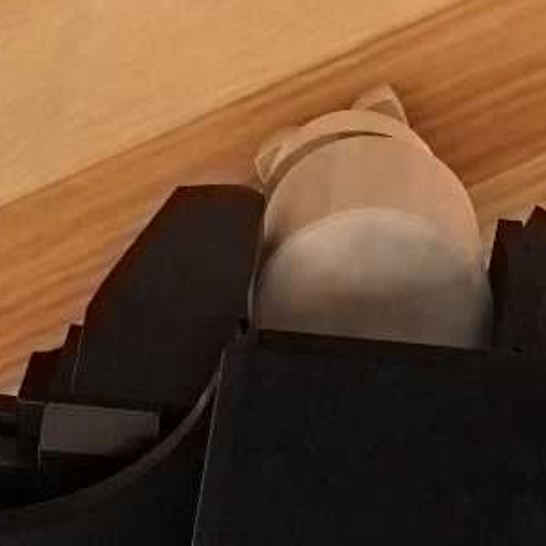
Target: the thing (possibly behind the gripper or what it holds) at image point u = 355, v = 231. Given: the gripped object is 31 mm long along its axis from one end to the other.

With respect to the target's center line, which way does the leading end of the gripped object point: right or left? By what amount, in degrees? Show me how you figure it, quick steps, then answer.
Leading end at [370, 235]
30 mm back along its center line: [372, 324]
If it were straight, that would be at [373, 280]
The difference has a component of 1.3 px left
At about 8.63 px/mm, that's 1.3 / 8.63 = 0.2 mm
Its rear end leans asin(0.2 / 30) = 0° that way
Answer: 0°
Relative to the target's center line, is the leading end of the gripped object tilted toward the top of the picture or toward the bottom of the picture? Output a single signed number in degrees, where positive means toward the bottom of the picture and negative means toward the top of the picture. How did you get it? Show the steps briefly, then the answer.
Leading end at [370, 235]
30 mm back along its center line: [372, 324]
If it were straight, that would be at [373, 280]
The difference has a component of 44.7 px toward the bottom of the picture
At about 8.42 px/mm, that's 44.7 / 8.42 = 5.3 mm
Its rear end leans asin(5.3 / 30) = 10° that way, so its leading end points toward the top of the picture
Answer: -10
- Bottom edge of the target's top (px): [356, 332]
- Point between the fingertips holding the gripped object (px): [372, 263]
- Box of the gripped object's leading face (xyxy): [264, 133, 476, 332]
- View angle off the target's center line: 10°
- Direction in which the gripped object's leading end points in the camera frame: [-0.05, -0.35, 0.94]
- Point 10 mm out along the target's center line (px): [355, 244]
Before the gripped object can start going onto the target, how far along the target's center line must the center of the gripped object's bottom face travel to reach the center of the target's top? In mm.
Unclear when looking along the axis: probably 0 to 21 mm. A look from the side would settle it.
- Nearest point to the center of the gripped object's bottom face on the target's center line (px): [355, 238]
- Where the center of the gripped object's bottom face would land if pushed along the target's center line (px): [370, 228]
